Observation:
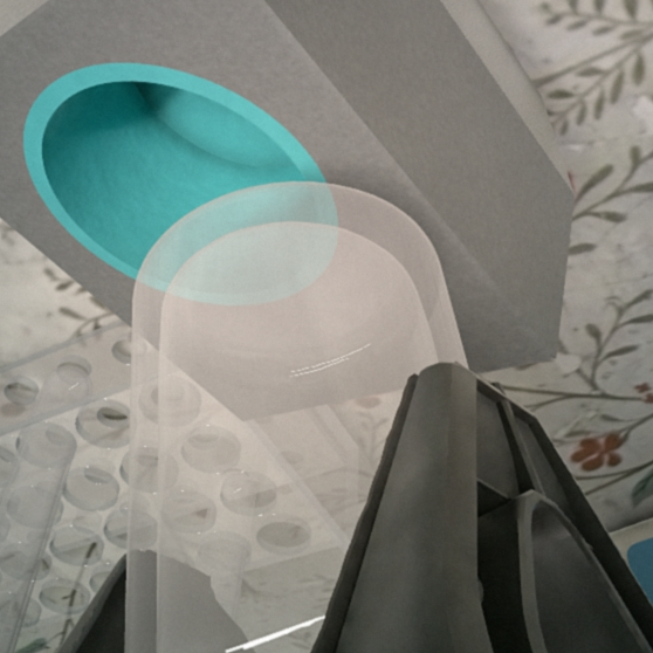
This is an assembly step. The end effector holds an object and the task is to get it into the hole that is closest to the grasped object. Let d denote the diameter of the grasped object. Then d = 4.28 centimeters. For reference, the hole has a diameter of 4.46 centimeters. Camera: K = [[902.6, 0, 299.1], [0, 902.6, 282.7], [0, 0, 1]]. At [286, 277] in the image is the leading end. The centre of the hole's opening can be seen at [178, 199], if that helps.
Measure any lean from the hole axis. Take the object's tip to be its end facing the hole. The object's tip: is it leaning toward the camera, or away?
away
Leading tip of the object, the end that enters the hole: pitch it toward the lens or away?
Toward the lens
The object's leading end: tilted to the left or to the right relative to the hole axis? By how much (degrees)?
left, 19°
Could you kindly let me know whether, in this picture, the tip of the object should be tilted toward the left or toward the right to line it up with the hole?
The tip should be tilted toward the right.
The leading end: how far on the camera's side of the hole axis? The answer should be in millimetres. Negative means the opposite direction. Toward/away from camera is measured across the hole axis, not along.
7.2
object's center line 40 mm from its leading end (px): [318, 543]
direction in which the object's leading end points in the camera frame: [-0.10, -0.76, 0.64]
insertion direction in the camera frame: [0.26, -0.75, 0.61]
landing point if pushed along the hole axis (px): [306, 222]
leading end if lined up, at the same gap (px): [152, 252]
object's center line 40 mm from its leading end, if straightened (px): [191, 536]
